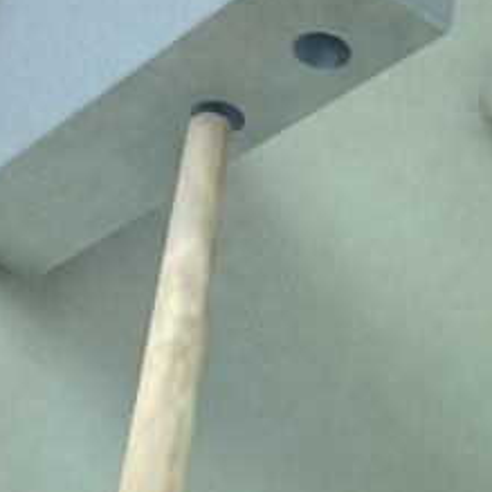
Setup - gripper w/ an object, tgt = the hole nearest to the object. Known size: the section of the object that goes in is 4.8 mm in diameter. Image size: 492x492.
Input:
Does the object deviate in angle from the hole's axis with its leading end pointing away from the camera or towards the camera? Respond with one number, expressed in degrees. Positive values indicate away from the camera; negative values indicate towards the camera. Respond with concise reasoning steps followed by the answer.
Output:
If it were straight, the object would be seen about 57° from end-on
It's seen about 47° from end-on
Its rear end leans 57 - 47 = 10° towards the camera, so its leading end points away from the camera
So: +10
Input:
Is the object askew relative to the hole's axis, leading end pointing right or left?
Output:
left
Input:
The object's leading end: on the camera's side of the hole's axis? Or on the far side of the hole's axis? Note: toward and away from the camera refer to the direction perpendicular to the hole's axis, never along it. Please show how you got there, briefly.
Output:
Leading end at (210, 125), hole at (218, 116)
Gap along the axis ≈ 2.6 mm
Pushed straight in, it lands at (215, 104)
Its miss has a component of 11.9 px towards the camera
Scale that way ≈ 5.59 px/mm
Offset = 11.9 / 5.59 = 2.1 mm
So: camera's side
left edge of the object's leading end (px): (189, 122)
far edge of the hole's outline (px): (214, 131)
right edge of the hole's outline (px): (245, 122)
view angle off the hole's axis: 57 deg
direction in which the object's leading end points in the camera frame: [0.12, -0.79, 0.60]
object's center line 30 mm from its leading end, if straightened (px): (151, 399)
